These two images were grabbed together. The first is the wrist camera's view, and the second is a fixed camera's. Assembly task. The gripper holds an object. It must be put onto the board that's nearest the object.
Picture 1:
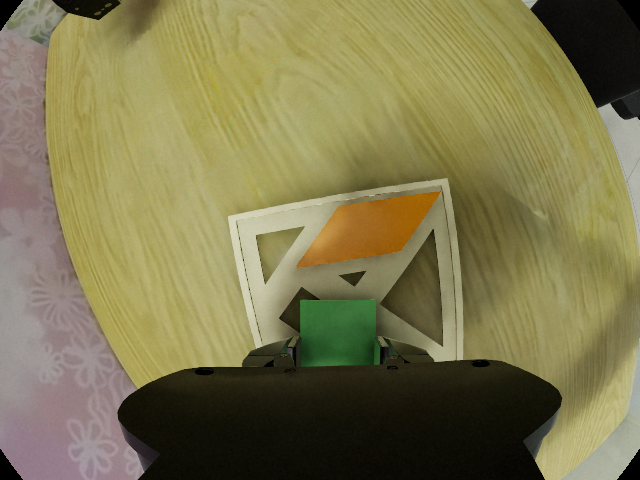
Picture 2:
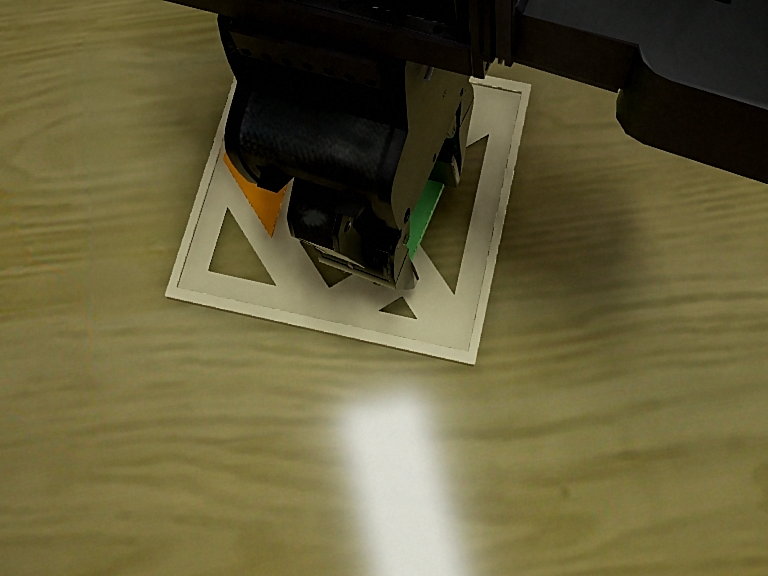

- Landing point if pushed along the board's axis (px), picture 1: (338, 332)
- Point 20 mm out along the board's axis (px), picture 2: (353, 167)
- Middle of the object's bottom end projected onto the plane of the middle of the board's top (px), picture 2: (379, 221)
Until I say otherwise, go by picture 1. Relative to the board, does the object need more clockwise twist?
No.
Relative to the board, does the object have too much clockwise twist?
Yes.
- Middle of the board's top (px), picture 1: (356, 307)
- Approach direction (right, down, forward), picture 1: [0.07, -0.06, 1.00]
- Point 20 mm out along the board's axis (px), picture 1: (358, 319)
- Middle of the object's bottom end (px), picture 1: (338, 336)
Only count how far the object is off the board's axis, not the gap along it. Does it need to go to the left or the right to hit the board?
right
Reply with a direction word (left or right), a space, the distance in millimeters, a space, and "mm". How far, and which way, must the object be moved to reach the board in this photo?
right 12 mm
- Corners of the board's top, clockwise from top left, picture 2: (254, 40), (521, 93), (468, 352), (176, 288)
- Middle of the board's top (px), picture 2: (355, 187)
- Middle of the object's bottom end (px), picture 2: (378, 215)
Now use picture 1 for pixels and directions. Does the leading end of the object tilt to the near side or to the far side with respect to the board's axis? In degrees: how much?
Far side, 11°
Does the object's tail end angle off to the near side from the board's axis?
Yes
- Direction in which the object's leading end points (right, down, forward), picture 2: [0.18, 0.38, 0.91]
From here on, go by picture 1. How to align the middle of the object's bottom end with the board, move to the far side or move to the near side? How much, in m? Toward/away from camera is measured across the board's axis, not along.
Near side, 0.015 m
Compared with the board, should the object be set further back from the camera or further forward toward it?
Further forward
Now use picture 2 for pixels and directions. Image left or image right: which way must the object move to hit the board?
Image left
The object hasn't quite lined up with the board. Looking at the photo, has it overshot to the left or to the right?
It has overshot to the right.
